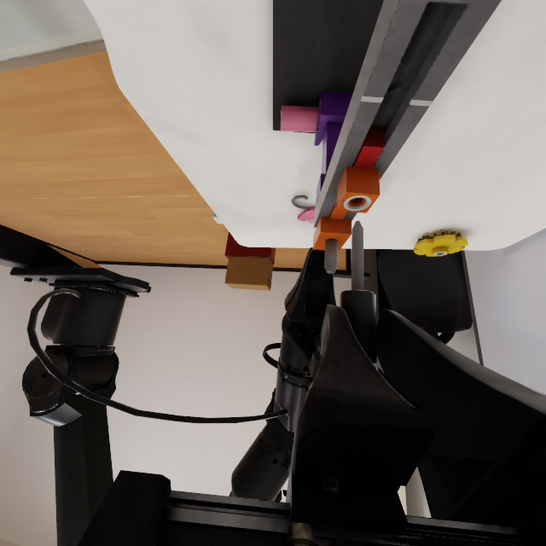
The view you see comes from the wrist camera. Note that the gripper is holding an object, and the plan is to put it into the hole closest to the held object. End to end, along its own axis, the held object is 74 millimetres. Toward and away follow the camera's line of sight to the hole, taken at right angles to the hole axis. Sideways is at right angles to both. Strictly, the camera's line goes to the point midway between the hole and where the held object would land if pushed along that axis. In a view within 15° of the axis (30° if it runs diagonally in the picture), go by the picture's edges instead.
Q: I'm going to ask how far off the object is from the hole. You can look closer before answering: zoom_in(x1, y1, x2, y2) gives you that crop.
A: zoom_in(310, 190, 420, 300)
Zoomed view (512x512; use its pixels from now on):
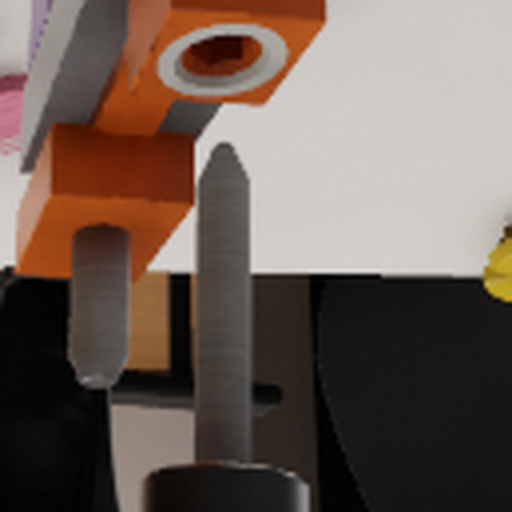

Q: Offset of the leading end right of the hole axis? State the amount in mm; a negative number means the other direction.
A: +0.1

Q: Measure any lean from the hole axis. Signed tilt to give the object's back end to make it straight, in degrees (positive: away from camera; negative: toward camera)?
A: -3.8°

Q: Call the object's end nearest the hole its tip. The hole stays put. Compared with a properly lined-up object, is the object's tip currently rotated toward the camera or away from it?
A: The tip is rotated 3.8° toward the camera.
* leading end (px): (223, 143)
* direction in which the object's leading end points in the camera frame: [0.09, -0.97, 0.22]
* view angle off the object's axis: 63.9 degrees
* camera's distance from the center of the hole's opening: 14.0 cm
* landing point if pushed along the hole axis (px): (221, 62)
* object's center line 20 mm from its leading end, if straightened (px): (226, 298)
